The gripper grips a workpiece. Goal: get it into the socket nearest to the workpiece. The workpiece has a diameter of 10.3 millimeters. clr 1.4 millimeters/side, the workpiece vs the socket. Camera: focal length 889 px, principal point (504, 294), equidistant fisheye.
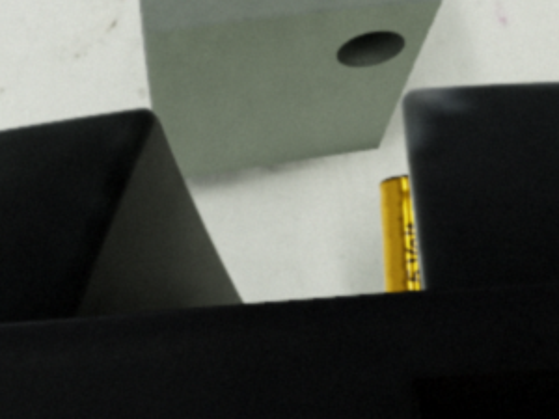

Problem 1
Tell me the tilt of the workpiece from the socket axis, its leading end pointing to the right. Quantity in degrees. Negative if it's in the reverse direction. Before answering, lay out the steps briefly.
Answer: Leading end at (407, 181)
10 mm back along its center line: (410, 235)
If it were straight, that would be at (420, 232)
The difference has a component of 10.8 px to the left
At about 5.68 px/mm, that's 10.8 / 5.68 = 1.9 mm
Its back end leans asin(1.9 / 10) = 11° that way, so its leading end points to the right
Answer: 11
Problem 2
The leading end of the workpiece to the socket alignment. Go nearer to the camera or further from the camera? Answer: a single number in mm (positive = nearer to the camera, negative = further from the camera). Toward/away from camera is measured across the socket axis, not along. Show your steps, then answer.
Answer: Leading end at (407, 181), socket at (370, 49)
Gap along the axis ≈ 26.3 mm
Pushed straight in, it lands at (375, 54)
Its miss has a component of 6.1 px further from the camera
Scale that way ≈ 2.49 px/mm
Offset = 6.1 / 2.49 = 2.4 mm
Answer: 2.4
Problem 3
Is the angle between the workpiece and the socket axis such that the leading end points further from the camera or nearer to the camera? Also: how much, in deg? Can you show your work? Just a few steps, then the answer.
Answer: If it were straight, the workpiece would be seen about 70° from end-on
It's seen about 76° from end-on
Its back end leans 76 - 70 = 6° further from the camera, so its leading end points nearer to the camera
Answer: Nearer, 6 deg
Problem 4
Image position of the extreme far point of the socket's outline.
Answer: (374, 65)
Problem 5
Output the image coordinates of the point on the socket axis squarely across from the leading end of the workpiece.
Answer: (402, 177)
